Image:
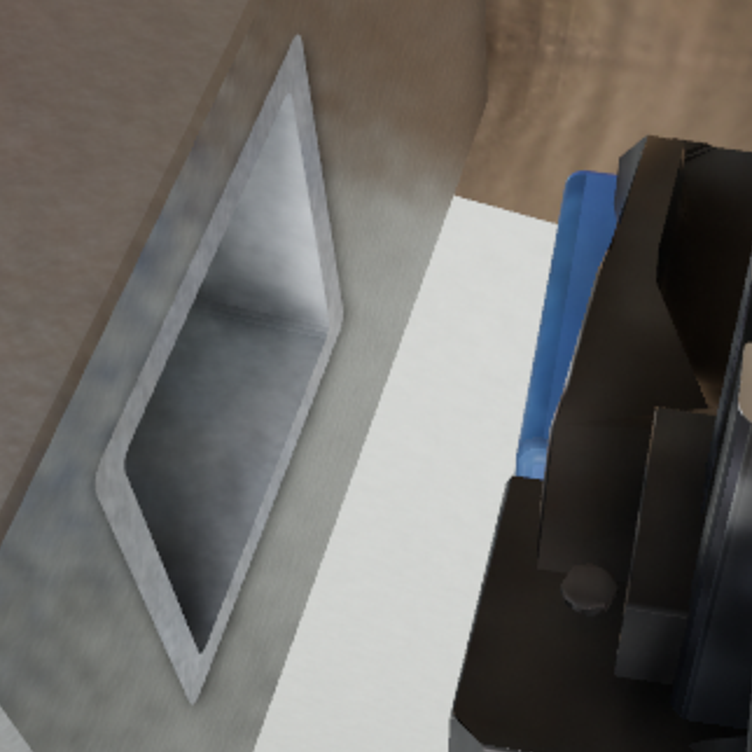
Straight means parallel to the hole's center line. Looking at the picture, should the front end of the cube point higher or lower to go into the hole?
higher
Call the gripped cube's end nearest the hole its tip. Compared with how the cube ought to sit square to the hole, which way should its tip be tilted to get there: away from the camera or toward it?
Away from the camera
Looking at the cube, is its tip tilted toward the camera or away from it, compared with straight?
toward
